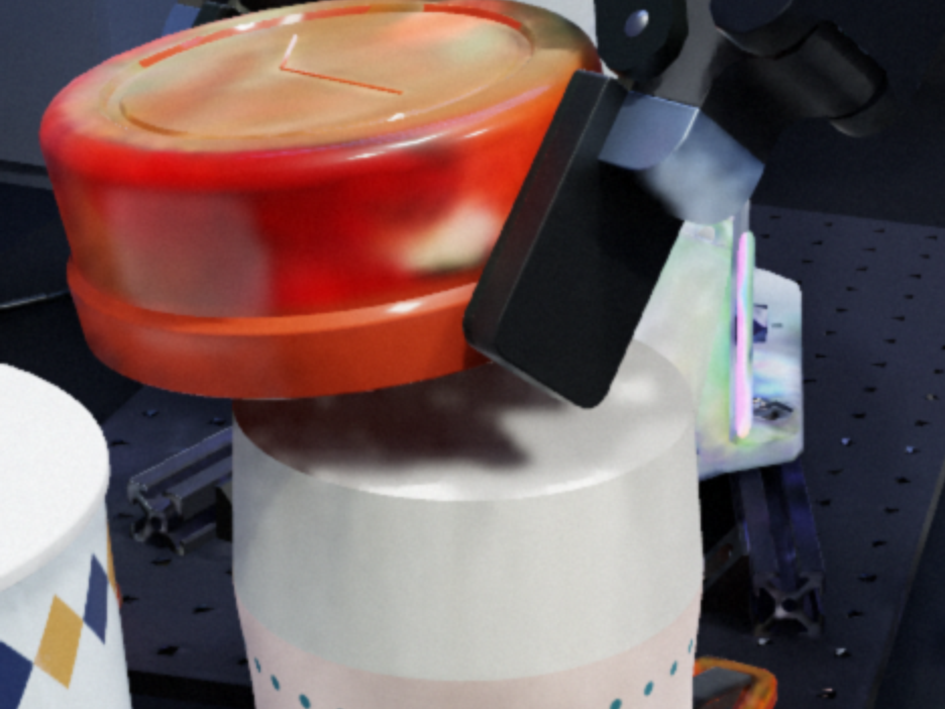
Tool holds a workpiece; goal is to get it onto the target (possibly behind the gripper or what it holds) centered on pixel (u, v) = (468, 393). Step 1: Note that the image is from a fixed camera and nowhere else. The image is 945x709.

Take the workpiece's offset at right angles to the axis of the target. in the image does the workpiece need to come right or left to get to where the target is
right

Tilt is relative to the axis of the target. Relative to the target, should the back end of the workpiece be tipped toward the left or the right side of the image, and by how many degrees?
Toward the right side, 8.4 degrees

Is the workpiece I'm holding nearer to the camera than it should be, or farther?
It's farther than it should be.
